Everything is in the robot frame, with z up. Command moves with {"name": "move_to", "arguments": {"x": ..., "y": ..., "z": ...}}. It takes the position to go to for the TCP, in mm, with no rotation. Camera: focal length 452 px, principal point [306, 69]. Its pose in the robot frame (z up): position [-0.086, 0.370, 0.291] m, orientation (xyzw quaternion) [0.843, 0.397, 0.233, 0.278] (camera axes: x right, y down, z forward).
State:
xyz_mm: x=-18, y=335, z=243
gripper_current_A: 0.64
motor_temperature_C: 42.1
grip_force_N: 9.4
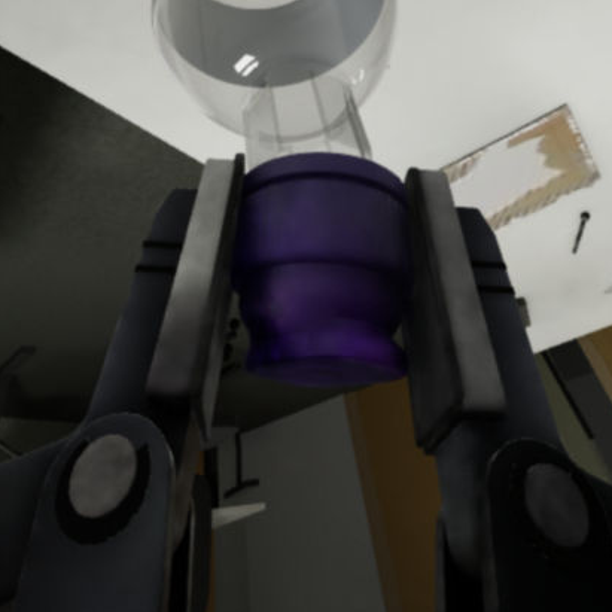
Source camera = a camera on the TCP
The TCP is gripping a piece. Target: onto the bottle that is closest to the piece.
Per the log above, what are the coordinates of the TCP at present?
x=-18, y=335, z=243

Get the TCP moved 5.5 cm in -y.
{"name": "move_to", "arguments": {"x": -18, "y": 280, "z": 243}}
